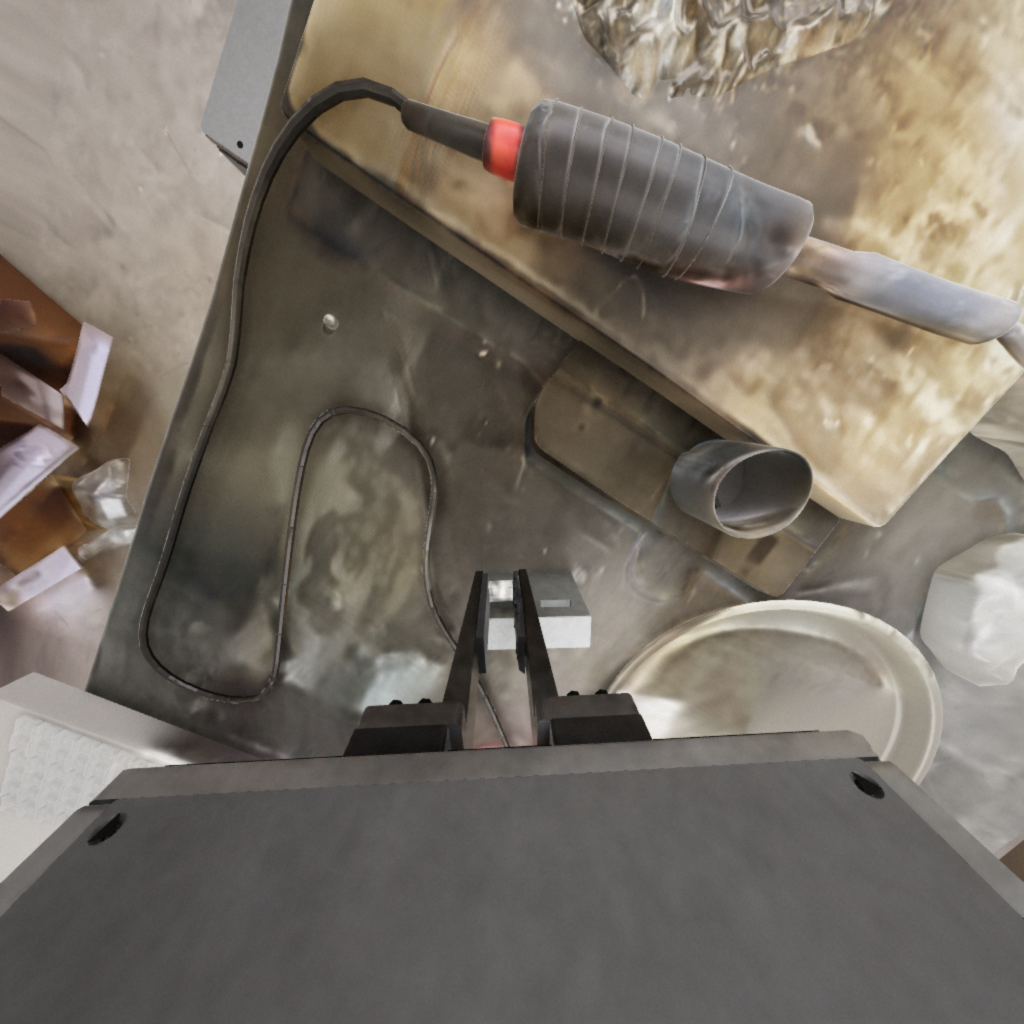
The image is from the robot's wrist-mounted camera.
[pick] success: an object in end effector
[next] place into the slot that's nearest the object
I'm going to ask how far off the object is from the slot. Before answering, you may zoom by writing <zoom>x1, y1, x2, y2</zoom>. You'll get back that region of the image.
<zoom>450, 540, 550, 640</zoom>
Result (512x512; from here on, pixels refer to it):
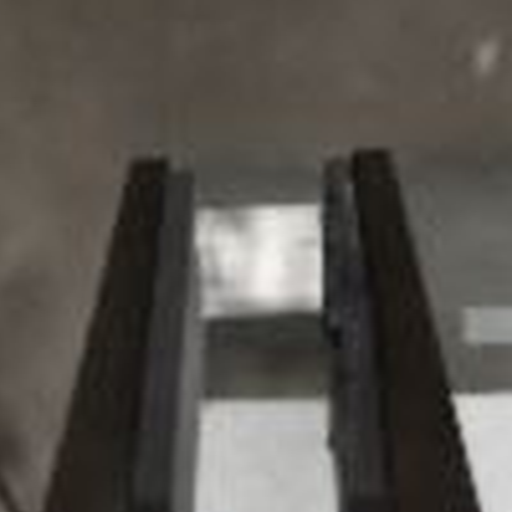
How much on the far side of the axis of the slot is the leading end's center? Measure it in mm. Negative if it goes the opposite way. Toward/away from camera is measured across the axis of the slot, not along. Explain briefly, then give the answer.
Leading end at [266, 301], slot at [272, 330]
Gap along the axis ≈ 7.3 mm
Pushed straight in, it lands at [268, 361]
Its miss has a component of 30.7 px closer to the camera
Scale that way ≈ 4.92 px/mm
Offset = 30.7 / 4.92 = 6.2 mm
Final answer: -6.2
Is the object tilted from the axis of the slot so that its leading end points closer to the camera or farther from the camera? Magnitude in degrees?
22° farther
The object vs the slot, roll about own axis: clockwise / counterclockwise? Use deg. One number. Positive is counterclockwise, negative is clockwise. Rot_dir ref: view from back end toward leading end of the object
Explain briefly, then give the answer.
Across its leading end, its midline runs from [192, 304] to [339, 298]
Matched to the slot, that would run from [192, 303] to [340, 299]
So it's rolled about 2° counterclockwise
Final answer: +2
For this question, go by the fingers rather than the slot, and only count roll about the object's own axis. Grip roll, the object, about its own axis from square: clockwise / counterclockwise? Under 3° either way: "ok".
ok
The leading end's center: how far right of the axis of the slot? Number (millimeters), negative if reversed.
-0.6
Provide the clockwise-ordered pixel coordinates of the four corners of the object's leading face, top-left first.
[193, 287], [338, 280], [341, 315], [192, 322]
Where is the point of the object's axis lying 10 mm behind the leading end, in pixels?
[263, 239]
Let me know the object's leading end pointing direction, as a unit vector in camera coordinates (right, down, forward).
[0.02, 0.81, 0.59]
